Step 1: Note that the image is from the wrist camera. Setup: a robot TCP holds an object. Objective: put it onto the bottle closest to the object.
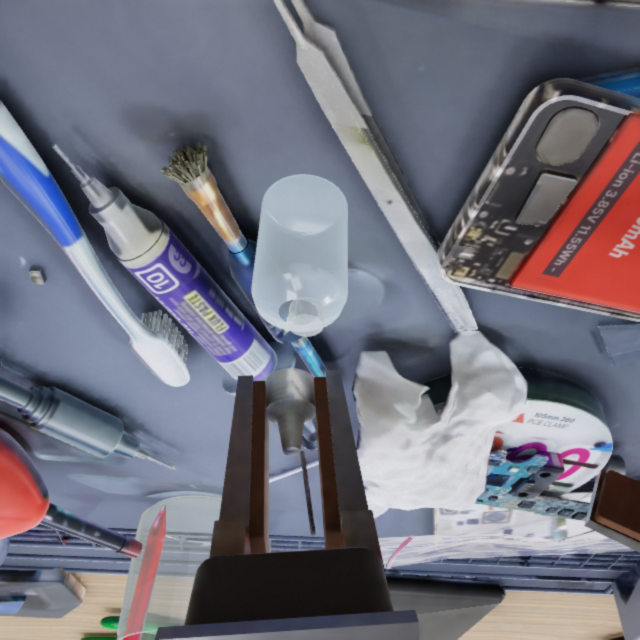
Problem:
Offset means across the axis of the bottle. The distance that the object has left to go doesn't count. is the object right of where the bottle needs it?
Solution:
no
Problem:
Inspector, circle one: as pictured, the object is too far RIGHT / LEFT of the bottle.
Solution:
Left
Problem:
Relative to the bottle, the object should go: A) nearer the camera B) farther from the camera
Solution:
A
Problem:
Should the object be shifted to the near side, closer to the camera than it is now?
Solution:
Yes
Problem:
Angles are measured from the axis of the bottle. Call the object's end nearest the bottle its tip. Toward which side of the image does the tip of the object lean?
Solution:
Left
